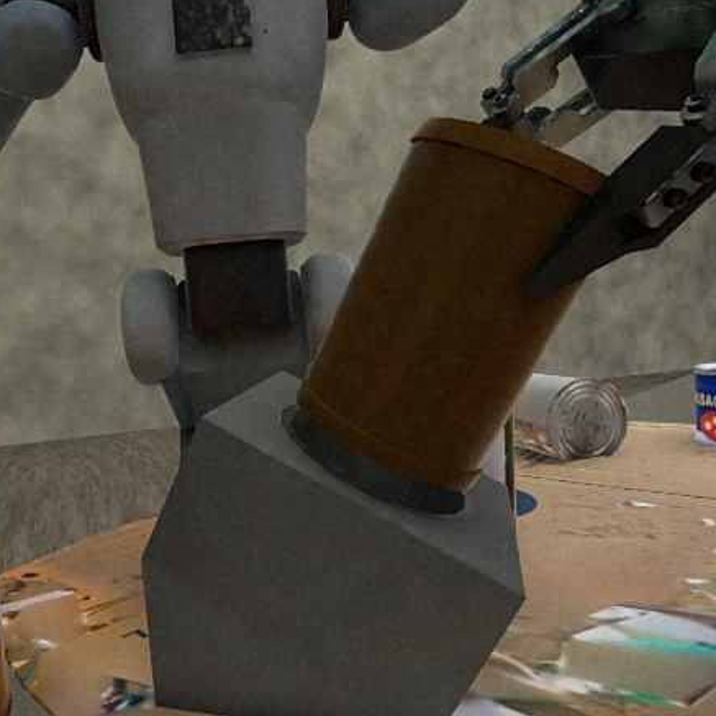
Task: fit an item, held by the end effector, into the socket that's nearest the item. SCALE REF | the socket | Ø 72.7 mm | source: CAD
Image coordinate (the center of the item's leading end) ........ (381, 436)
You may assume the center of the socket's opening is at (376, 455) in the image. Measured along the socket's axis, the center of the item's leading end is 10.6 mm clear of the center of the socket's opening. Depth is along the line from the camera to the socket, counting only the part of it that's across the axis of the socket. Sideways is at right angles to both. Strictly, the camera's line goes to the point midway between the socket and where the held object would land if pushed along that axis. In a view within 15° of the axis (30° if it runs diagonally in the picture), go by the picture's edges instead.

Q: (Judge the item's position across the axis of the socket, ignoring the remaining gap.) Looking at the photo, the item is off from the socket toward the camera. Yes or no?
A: Yes

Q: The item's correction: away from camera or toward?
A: Away from the camera.

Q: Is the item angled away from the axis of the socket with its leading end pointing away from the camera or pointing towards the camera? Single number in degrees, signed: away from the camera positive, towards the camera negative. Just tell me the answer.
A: -1

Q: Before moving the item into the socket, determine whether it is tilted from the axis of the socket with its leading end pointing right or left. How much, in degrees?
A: 0°
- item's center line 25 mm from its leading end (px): (411, 377)
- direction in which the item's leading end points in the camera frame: [-0.38, 0.89, 0.24]
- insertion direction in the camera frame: [-0.38, 0.89, 0.26]
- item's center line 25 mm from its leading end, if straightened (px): (412, 378)
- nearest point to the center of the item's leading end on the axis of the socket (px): (388, 432)
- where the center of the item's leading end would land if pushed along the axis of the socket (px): (369, 460)
